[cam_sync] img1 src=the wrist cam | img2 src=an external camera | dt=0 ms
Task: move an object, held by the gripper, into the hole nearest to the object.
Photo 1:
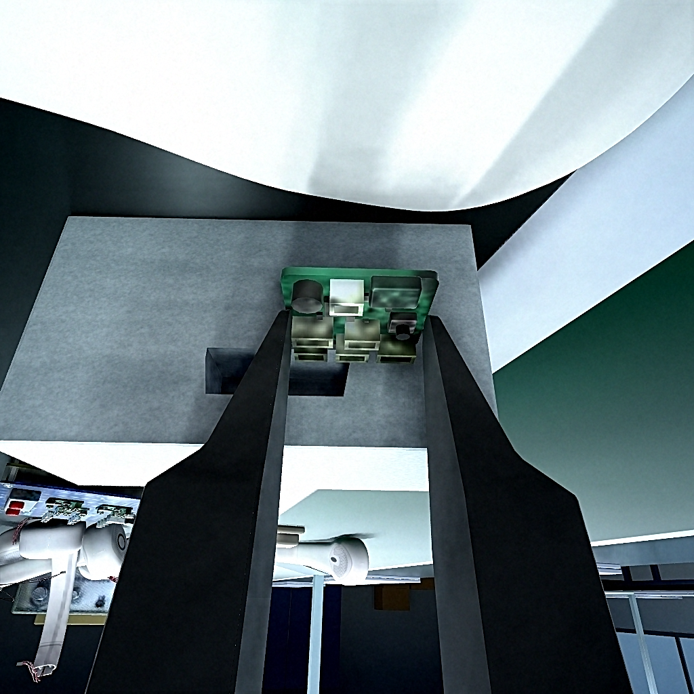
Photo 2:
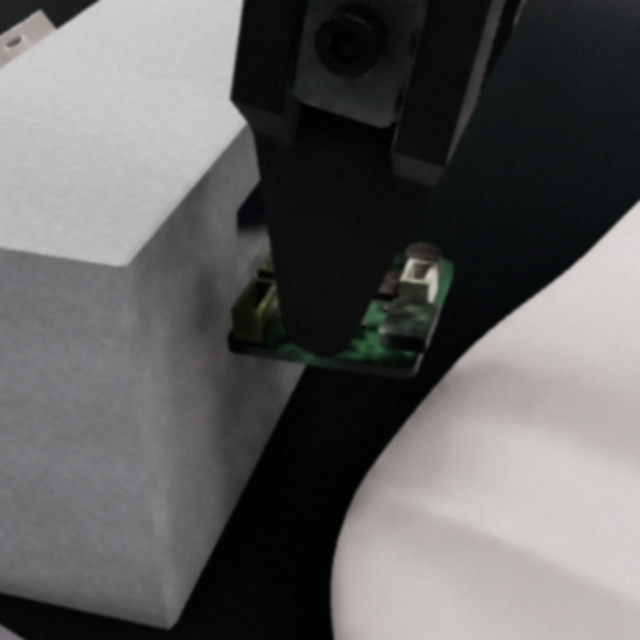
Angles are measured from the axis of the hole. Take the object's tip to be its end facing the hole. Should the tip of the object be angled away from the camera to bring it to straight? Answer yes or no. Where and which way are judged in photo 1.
no

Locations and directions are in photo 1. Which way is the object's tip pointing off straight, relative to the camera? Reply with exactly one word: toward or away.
away

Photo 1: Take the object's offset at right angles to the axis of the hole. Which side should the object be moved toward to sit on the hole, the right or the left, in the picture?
left

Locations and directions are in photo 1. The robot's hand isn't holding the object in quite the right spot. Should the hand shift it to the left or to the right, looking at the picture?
It should shift it to the left.

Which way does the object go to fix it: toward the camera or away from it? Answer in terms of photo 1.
Toward the camera, 1.1 mm.

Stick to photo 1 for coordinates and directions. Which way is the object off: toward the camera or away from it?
Away from the camera, 1.1 mm.

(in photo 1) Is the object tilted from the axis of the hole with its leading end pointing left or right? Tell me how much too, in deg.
1 degree left
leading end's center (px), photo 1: (354, 351)
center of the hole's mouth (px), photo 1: (276, 371)
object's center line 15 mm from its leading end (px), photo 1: (358, 311)
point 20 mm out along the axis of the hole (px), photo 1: (261, 317)
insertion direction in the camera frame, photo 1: [-0.02, 0.47, 0.88]
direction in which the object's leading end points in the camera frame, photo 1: [-0.03, 0.44, 0.90]
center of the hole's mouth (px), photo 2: (272, 197)
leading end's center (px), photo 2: (258, 277)
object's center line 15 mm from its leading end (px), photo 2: (373, 293)
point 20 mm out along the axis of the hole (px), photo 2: (415, 217)
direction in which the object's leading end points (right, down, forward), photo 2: [-0.97, -0.13, 0.20]
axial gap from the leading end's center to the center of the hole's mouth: 3.1 mm
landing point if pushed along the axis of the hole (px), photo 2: (234, 274)
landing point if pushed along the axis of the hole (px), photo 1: (353, 358)

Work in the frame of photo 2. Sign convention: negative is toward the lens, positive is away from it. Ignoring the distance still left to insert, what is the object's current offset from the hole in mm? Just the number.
-10.9

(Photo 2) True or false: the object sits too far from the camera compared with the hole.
False
